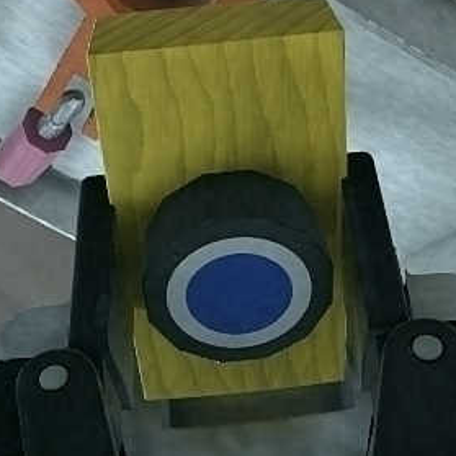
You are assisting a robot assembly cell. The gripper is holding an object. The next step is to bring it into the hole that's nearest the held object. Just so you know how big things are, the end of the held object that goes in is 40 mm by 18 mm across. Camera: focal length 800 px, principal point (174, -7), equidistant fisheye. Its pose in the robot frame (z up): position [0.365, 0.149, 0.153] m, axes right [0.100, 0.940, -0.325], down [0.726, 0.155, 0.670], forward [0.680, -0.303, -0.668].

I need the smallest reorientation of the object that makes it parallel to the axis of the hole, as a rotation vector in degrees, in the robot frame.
[0, 23, -9]
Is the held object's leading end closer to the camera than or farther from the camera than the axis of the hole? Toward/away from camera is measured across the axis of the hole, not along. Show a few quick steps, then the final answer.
Leading end at (242, 363), hole at (254, 380)
Gap along the axis ≈ 6.6 mm
Pushed straight in, it lands at (242, 373)
Its miss has a component of 7.9 px farther from the camera
Scale that way ≈ 4.25 px/mm
Offset = 7.9 / 4.25 = 1.9 mm
Final answer: farther
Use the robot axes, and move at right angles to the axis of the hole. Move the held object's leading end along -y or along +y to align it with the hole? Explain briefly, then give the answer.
Move right ≈ 2.4 mm, along [0.00, 0.94, -0.34]
Move farther from the camera ≈ -1.9 mm, along [0.00, -0.34, -0.94]
y: 2.4 × 0.94 + -1.9 × -0.34 = 2.9 mm
Final answer: +y
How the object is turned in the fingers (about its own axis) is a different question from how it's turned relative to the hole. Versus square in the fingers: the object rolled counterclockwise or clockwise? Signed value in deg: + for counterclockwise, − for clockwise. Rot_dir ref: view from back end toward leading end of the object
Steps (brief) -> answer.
Across its leading end, its midline runs from (146, 371) to (337, 351)
Square in the fingers, that would run from (146, 368) to (337, 354)
So it's rolled about 2° counterclockwise
Final answer: 2
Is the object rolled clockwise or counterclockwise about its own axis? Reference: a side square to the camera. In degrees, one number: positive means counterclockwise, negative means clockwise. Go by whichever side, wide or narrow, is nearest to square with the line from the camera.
1
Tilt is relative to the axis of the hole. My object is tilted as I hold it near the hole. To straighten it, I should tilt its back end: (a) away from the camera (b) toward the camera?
b
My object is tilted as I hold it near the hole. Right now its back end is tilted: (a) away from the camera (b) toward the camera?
a
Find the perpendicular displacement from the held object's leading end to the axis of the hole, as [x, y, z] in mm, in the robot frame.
[0.0, 2.9, 0.9]
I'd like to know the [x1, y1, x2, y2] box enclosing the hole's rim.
[157, 330, 355, 429]
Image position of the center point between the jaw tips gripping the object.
(231, 195)
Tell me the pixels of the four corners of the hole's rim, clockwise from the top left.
(157, 349), (342, 330), (355, 408), (161, 429)
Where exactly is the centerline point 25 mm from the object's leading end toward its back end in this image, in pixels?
(234, 271)
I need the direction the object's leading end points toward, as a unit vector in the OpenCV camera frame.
[0.10, 0.95, 0.31]
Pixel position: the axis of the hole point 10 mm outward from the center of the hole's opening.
(253, 365)
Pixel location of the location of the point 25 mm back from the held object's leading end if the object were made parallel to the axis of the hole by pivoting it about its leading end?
(238, 316)
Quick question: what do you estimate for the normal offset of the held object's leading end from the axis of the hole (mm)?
3.1
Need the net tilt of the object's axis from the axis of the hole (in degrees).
25
